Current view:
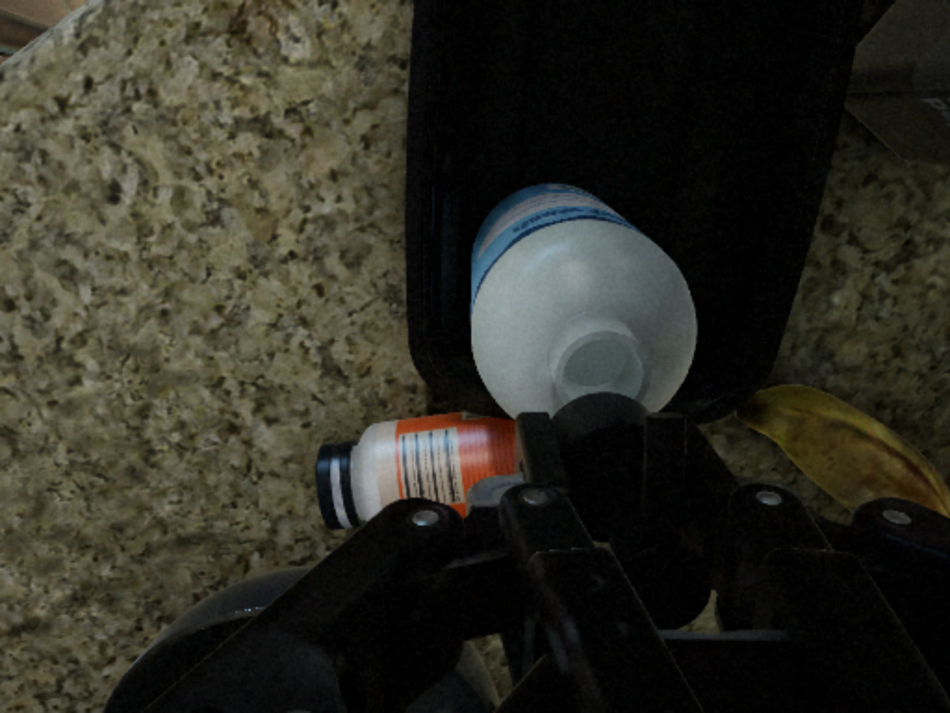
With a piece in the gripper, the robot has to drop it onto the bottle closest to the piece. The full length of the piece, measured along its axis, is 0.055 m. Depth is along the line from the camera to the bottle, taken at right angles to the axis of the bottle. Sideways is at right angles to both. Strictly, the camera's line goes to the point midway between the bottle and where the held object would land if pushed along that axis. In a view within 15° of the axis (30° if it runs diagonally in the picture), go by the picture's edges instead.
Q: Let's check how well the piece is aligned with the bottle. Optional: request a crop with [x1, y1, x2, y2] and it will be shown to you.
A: [390, 233, 870, 713]
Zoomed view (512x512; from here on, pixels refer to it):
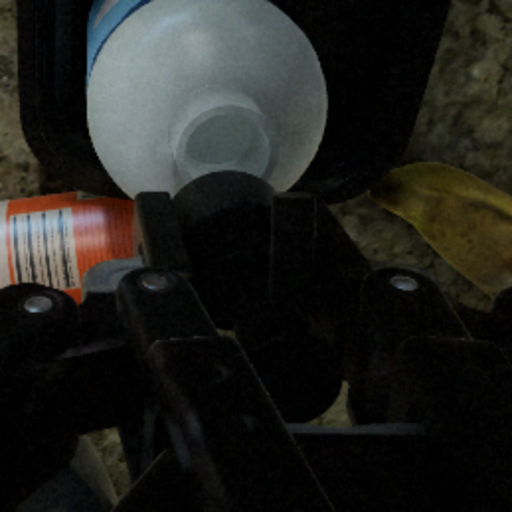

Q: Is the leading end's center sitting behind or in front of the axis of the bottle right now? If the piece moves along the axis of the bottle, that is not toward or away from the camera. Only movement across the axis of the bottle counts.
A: Behind

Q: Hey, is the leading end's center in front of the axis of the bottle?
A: No

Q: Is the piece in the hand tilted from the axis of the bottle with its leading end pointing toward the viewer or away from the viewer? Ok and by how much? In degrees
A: Away, 1°

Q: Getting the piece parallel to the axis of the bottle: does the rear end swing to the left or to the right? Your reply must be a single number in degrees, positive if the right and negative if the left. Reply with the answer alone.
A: -1

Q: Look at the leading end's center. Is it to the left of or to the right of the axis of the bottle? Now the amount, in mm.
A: Left, 7 mm

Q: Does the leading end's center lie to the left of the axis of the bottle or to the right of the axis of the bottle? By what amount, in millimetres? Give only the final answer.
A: Left, 7 mm
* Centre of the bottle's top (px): (227, 154)
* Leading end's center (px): (225, 229)
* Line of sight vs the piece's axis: 27°
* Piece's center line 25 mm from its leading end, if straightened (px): (247, 287)
